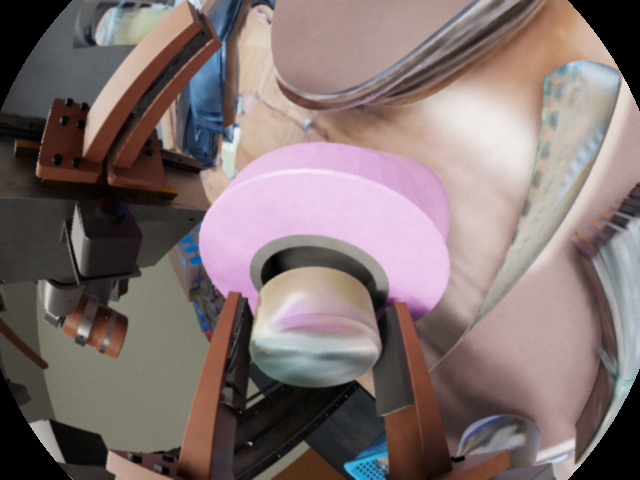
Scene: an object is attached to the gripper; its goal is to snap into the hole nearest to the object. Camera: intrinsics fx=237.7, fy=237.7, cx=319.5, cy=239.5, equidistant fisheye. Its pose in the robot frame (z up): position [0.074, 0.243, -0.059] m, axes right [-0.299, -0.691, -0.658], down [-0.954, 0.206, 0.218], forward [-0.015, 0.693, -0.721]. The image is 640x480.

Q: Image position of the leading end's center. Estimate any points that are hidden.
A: (314, 314)

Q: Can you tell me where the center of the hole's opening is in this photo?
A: (317, 290)

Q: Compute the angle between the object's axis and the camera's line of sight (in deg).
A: 49°

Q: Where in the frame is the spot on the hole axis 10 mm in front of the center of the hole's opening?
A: (313, 310)

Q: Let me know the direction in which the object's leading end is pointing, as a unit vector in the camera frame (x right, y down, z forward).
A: [-0.03, -0.52, 0.85]

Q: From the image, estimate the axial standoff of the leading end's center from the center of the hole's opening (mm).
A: 9 mm

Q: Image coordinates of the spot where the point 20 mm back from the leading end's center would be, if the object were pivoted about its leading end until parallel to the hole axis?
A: (305, 360)

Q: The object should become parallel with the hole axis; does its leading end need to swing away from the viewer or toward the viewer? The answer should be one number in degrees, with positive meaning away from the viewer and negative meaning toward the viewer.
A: -12

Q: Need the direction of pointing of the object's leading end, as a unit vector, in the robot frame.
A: [0.49, 0.51, -0.71]

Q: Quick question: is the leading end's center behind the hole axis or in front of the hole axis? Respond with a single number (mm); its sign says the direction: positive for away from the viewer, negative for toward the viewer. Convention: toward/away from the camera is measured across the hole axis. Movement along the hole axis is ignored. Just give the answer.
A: 3

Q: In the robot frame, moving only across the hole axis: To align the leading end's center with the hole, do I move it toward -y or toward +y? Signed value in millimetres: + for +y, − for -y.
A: -2

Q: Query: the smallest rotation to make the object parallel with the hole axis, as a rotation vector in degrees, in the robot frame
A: [-12, -2, -10]

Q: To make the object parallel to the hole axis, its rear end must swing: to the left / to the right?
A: left

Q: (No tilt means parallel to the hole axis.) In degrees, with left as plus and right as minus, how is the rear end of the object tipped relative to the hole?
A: -9°
